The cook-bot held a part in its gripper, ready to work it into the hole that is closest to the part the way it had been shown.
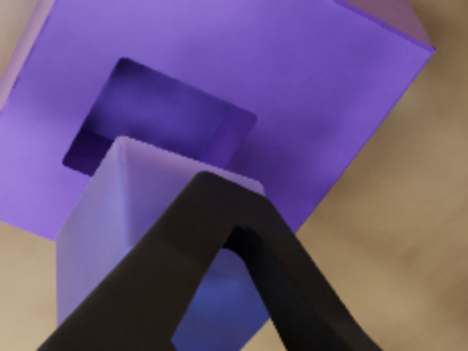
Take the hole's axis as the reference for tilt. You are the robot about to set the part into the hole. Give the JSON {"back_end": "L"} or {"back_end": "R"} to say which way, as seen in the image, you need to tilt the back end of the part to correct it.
{"back_end": "L"}
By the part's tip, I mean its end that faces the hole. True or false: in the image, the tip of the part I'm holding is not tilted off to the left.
False
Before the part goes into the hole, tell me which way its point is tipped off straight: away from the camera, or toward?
Toward
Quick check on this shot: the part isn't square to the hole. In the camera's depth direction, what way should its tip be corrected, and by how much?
Away from the camera, 4.4°
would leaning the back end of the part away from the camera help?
no
